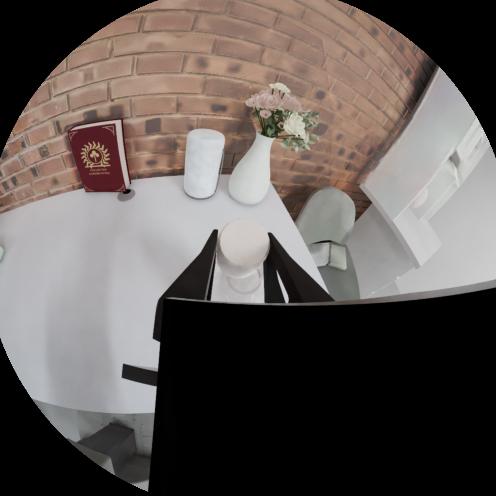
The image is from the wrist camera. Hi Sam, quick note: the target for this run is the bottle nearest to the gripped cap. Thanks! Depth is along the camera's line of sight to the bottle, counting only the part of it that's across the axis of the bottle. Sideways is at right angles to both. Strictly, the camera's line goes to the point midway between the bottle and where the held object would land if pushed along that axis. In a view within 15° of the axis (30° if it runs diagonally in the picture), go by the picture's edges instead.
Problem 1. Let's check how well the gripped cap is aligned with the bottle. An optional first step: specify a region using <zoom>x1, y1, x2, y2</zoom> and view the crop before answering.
<zoom>170, 190, 280, 300</zoom>
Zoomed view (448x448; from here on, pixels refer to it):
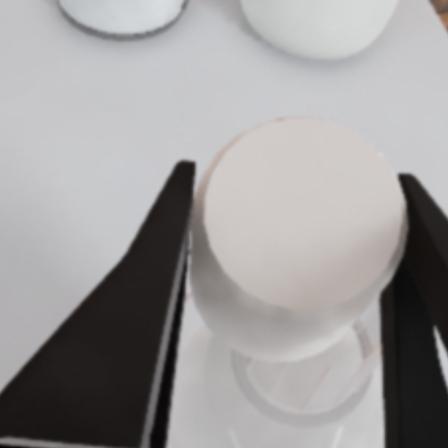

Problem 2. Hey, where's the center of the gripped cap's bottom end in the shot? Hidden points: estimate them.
(281, 268)

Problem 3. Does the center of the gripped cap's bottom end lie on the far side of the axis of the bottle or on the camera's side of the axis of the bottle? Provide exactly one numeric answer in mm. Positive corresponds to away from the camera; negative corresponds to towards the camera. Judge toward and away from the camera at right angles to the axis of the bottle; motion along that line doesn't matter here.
-9

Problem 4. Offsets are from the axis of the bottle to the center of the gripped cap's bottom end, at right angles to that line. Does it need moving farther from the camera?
Yes.

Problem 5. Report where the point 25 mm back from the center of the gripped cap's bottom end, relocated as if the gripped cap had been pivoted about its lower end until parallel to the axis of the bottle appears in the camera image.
(313, 191)

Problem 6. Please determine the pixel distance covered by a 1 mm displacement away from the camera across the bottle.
3.8

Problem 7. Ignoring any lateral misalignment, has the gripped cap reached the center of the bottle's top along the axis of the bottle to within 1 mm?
No

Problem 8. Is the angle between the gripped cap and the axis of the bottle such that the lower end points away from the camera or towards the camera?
Away

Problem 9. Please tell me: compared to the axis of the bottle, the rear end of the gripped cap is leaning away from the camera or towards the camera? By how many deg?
Towards, 14°

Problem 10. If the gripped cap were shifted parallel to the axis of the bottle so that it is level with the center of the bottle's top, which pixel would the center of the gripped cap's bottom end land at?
(265, 307)

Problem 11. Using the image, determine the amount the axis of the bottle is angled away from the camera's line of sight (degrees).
34°

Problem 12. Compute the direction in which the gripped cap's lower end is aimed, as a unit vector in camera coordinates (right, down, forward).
[-0.17, 0.35, 0.92]

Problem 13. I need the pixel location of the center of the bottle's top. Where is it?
(333, 302)

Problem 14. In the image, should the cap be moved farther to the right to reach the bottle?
Yes
